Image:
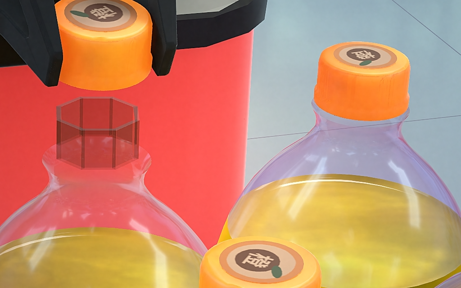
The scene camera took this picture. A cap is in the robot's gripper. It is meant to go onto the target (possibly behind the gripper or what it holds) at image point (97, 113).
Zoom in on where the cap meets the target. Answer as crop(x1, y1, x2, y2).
crop(0, 0, 190, 190)
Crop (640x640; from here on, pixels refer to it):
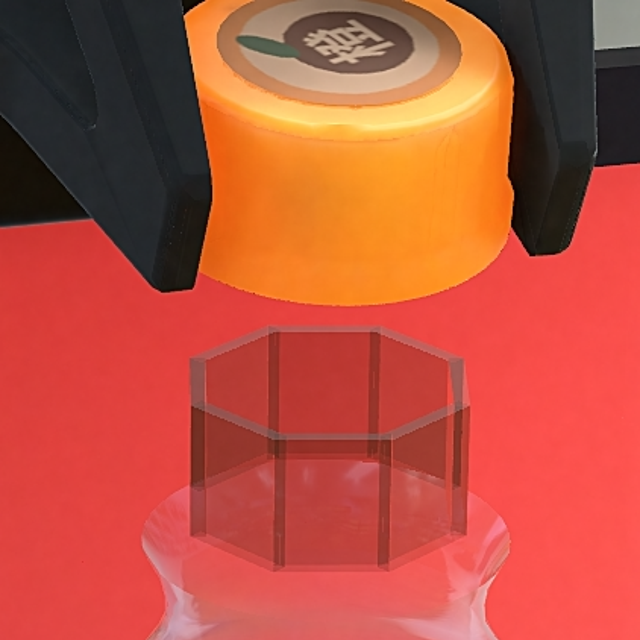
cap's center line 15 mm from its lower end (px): (338, 60)
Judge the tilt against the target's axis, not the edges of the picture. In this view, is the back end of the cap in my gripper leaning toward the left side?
No
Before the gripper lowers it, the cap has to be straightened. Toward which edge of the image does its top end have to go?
Left
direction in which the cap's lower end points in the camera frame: [-0.09, 0.84, 0.54]
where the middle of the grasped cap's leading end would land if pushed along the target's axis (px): (327, 379)
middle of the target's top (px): (329, 381)
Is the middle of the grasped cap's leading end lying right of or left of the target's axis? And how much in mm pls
0 mm
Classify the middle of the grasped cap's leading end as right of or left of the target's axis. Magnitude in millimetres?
0 mm
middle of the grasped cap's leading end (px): (329, 212)
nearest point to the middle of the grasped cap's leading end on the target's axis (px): (331, 214)
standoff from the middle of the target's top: 16 mm
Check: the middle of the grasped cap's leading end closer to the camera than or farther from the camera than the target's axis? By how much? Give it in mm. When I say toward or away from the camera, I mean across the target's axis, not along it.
farther, 1 mm
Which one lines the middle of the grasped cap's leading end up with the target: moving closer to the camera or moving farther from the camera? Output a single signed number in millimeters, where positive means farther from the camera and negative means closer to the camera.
-1
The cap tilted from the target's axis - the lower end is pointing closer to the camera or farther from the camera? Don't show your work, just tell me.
farther
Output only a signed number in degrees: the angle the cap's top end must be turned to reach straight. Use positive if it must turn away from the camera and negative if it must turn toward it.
7
